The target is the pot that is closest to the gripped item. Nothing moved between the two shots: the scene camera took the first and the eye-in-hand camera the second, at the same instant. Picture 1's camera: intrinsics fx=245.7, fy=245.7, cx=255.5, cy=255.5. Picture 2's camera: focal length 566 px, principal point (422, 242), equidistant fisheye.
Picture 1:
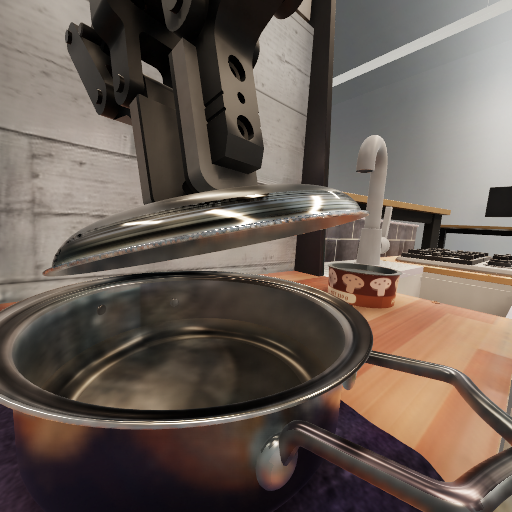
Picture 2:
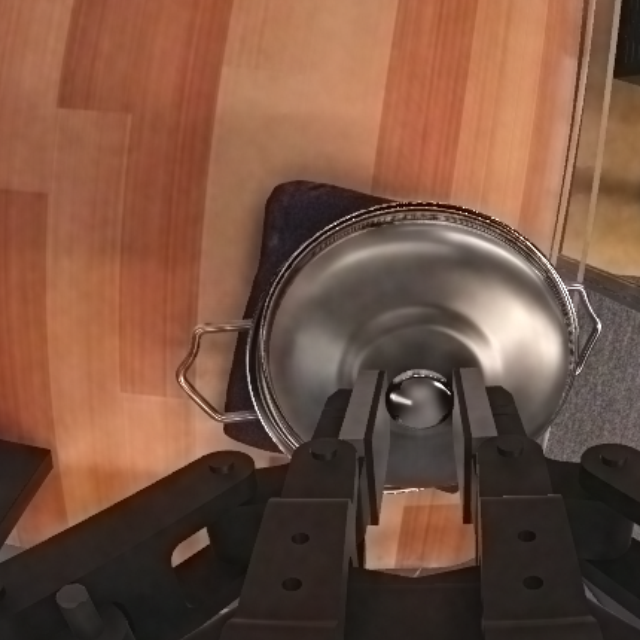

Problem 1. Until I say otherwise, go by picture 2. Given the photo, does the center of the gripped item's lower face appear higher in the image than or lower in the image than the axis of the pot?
higher

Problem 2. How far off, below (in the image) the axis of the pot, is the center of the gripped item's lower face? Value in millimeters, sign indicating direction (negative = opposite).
-7.1

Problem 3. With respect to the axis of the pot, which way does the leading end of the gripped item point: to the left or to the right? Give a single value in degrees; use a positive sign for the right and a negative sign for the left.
15

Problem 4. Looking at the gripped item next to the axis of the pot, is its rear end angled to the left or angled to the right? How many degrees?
left, 15 degrees

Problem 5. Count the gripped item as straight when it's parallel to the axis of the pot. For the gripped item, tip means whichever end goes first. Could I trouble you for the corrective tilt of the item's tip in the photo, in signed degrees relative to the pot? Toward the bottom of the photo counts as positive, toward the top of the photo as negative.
+5°

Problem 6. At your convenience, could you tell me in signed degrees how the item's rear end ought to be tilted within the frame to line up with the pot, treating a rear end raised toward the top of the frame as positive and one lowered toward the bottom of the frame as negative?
+5°
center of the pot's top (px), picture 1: (202, 305)
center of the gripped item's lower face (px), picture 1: (221, 247)
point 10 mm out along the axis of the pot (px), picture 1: (203, 274)
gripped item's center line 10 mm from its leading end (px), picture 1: (215, 217)
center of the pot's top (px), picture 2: (405, 360)
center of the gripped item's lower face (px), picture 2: (419, 361)
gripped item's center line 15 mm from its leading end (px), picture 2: (419, 388)
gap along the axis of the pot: 18.4 mm
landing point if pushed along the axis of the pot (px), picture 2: (403, 339)
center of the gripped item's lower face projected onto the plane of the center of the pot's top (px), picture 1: (219, 301)

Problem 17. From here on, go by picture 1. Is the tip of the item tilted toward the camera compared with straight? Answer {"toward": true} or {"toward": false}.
{"toward": true}

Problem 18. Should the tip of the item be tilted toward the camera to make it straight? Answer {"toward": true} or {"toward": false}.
{"toward": false}

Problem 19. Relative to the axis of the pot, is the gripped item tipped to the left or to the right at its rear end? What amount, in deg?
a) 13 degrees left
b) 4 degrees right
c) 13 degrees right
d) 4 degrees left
a

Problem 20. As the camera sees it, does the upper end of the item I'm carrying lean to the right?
No
